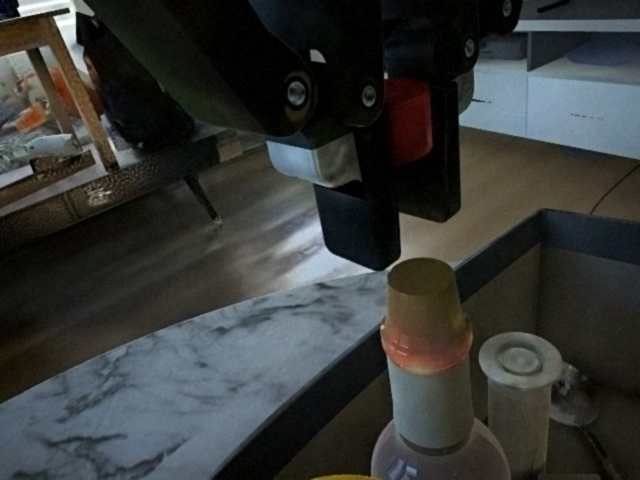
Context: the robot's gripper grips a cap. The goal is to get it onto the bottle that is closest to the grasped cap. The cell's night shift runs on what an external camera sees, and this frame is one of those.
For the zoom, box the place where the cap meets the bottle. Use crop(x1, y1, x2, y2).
crop(270, 60, 520, 310)
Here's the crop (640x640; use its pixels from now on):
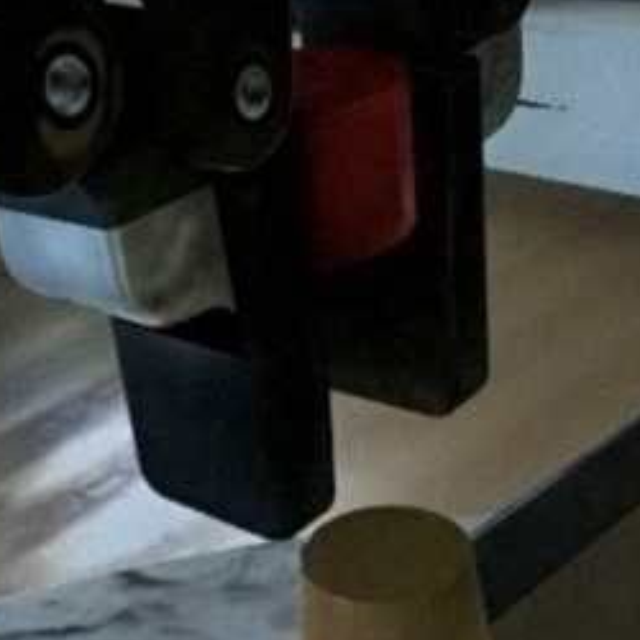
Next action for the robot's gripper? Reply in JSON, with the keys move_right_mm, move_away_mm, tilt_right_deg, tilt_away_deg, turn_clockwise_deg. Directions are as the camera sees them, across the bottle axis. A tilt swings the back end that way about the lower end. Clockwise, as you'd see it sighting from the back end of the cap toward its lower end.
{"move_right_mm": 5.6, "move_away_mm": -7.8, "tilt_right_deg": 0, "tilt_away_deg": 1, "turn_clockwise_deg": 0}
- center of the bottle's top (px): x=384, y=551
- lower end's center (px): x=294, y=227
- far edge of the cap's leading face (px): x=292, y=186
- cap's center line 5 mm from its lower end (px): x=289, y=179
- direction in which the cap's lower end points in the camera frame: [0.17, 0.85, 0.50]
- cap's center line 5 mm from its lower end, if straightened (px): x=288, y=179
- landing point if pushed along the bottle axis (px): x=328, y=516
